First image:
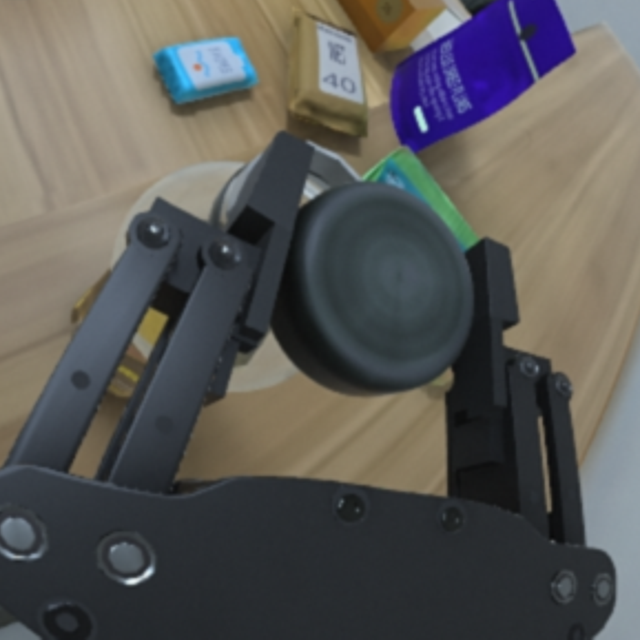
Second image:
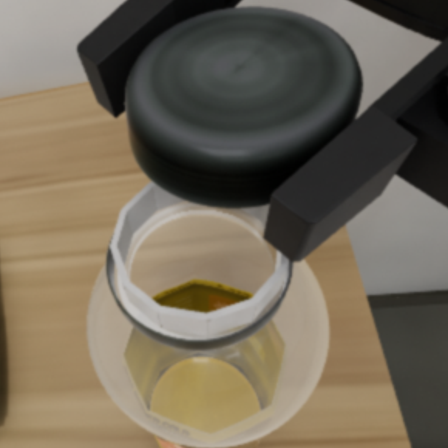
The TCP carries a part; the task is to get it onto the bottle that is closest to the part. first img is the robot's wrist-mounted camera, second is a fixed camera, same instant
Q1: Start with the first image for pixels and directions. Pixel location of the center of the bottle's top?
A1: (315, 209)

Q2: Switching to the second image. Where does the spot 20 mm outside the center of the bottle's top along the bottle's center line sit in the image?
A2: (195, 168)

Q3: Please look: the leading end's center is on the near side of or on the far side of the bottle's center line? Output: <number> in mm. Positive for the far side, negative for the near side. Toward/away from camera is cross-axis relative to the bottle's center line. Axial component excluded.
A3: 20.7

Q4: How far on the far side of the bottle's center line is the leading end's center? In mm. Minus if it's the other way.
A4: 20.7

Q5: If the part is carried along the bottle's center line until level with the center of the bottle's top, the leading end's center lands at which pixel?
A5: (229, 156)

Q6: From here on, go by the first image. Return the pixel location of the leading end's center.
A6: (359, 294)

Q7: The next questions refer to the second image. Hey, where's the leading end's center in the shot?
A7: (232, 125)

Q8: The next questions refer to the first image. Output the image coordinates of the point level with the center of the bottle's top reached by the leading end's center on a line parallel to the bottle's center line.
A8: (335, 303)

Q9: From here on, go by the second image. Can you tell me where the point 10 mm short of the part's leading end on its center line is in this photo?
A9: (237, 82)

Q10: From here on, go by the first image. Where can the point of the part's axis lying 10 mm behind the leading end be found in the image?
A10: (389, 281)

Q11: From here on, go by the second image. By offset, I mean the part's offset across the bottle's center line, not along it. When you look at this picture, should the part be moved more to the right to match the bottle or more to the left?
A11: left

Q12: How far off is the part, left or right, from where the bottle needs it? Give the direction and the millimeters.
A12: 6.1 mm right

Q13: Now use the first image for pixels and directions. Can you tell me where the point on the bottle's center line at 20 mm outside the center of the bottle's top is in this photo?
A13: (367, 171)

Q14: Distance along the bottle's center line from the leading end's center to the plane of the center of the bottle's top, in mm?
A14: 8.7 mm

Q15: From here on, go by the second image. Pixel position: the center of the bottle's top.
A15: (197, 236)

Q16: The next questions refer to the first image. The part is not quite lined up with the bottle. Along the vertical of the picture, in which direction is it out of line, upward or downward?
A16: Downward

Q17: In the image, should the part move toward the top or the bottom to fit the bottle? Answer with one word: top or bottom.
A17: top
